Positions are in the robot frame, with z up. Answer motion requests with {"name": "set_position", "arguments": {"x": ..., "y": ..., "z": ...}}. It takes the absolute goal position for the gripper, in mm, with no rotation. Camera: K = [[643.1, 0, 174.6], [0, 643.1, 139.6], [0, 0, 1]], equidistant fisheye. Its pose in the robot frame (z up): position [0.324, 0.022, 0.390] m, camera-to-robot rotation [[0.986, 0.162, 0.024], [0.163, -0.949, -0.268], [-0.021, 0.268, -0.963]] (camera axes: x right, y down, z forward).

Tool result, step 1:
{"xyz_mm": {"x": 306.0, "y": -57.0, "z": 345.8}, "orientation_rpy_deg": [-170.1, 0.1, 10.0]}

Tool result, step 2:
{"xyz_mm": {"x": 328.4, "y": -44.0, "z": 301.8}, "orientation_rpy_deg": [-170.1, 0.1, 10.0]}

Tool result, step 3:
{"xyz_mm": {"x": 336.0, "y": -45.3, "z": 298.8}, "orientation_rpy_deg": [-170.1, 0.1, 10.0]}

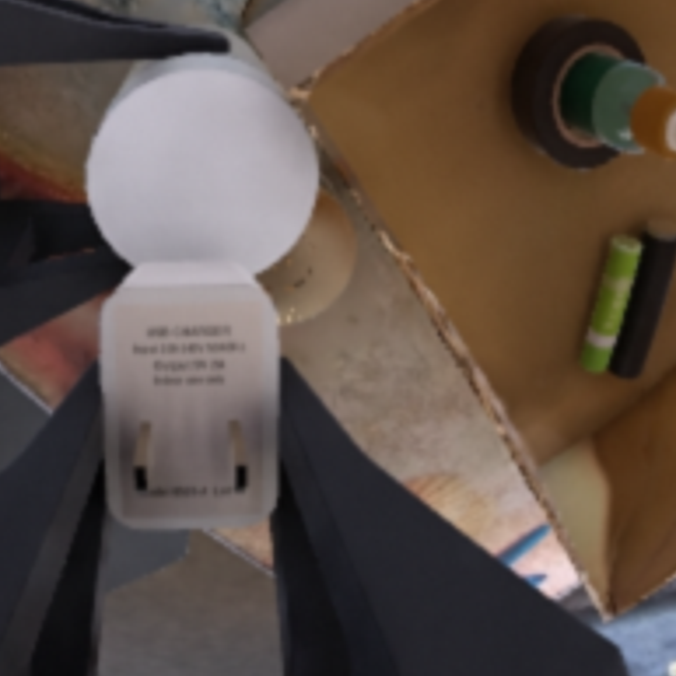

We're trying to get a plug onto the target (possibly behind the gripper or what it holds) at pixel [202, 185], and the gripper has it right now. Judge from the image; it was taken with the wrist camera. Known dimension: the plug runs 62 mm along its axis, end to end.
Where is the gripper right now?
{"x": 336.0, "y": -45.3, "z": 298.8}
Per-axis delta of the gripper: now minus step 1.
{"x": 30.0, "y": 11.7, "z": -47.0}
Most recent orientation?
[-170.1, 0.1, 10.0]
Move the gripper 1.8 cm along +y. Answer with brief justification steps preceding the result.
Now at {"x": 336.0, "y": -45.3, "z": 298.8}
Move by {"x": 0.0, "y": 18.0, "z": 0.0}
x: 336.0 + 0.0 = 336.0
y: -45.3 + 18.0 = -27.3
z: 298.8 + 0.0 = 298.8
=> {"name": "set_position", "arguments": {"x": 336.0, "y": -27.3, "z": 298.8}}
